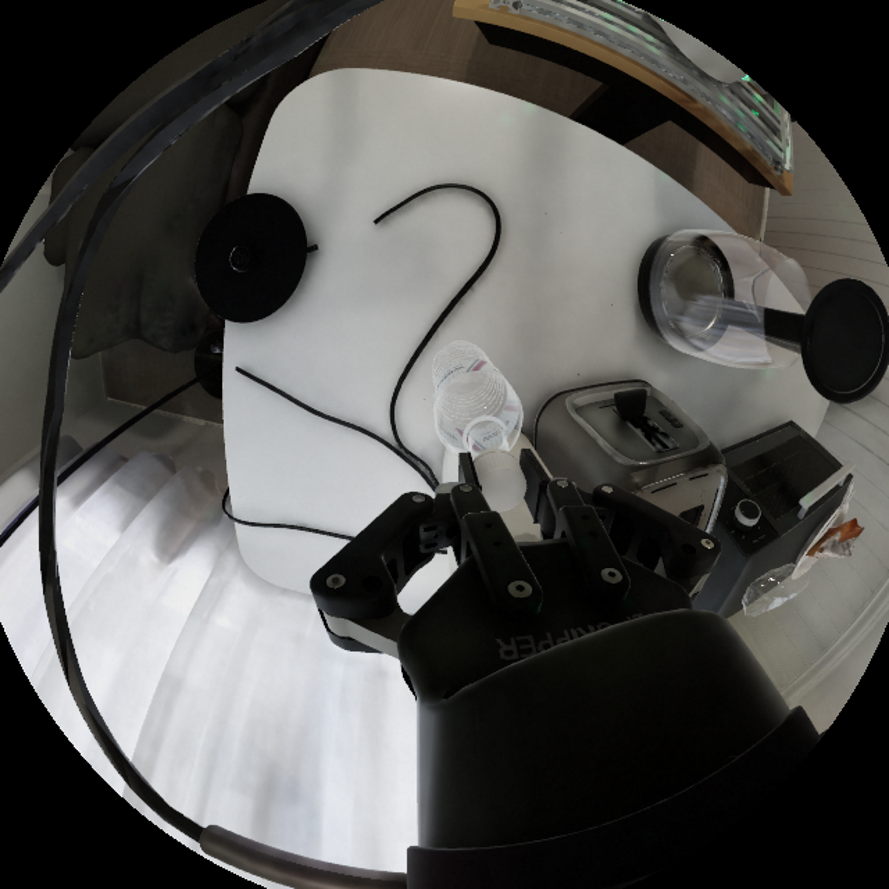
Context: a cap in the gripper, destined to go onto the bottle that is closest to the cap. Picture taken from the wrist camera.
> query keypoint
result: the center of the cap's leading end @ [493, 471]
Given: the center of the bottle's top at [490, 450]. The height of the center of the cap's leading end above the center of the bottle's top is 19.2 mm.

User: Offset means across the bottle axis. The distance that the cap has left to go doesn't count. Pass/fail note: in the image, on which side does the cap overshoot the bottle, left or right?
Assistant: Left
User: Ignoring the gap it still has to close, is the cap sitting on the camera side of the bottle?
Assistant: No
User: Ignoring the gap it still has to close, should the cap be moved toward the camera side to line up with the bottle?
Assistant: Yes
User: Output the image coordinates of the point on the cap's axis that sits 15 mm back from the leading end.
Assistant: [499, 487]
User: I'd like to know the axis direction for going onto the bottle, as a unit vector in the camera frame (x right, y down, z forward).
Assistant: [-0.05, -0.47, 0.88]
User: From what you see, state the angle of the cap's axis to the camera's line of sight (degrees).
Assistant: 34°
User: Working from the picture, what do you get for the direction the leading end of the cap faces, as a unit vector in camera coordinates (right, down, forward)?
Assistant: [-0.05, -0.46, 0.89]
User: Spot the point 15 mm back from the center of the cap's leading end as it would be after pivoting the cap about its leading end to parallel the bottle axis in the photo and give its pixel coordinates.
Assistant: [499, 488]
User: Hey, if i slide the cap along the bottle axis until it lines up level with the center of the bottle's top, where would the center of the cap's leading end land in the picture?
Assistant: [488, 453]
